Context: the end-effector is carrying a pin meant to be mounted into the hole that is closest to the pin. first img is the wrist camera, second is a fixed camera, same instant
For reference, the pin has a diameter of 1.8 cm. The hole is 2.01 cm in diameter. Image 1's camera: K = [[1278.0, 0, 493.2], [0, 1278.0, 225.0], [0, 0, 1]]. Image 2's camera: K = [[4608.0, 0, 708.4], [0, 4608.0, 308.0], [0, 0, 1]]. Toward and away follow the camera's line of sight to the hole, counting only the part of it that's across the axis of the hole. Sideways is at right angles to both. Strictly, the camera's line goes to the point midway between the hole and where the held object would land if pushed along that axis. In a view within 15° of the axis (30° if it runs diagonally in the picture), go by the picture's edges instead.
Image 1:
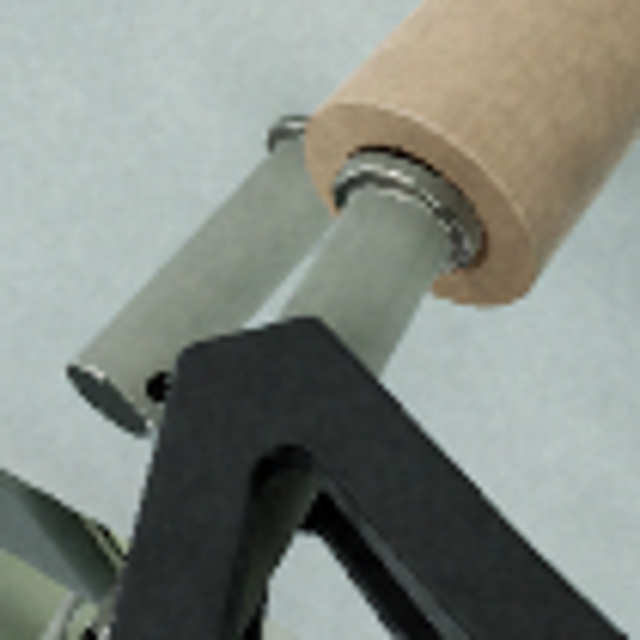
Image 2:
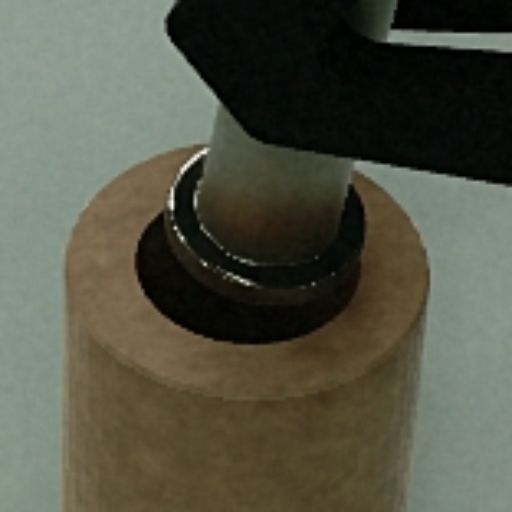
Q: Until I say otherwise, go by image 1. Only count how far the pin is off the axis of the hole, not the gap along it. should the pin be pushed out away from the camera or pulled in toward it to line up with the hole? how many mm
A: pushed out away from the camera, 2.9 mm

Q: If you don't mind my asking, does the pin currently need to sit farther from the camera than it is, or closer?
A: farther

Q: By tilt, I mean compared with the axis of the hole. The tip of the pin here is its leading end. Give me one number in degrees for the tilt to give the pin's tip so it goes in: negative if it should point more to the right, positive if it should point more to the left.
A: -8.4°

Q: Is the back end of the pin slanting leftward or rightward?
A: It slants rightward.

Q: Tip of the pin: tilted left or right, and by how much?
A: Left by 8.4°
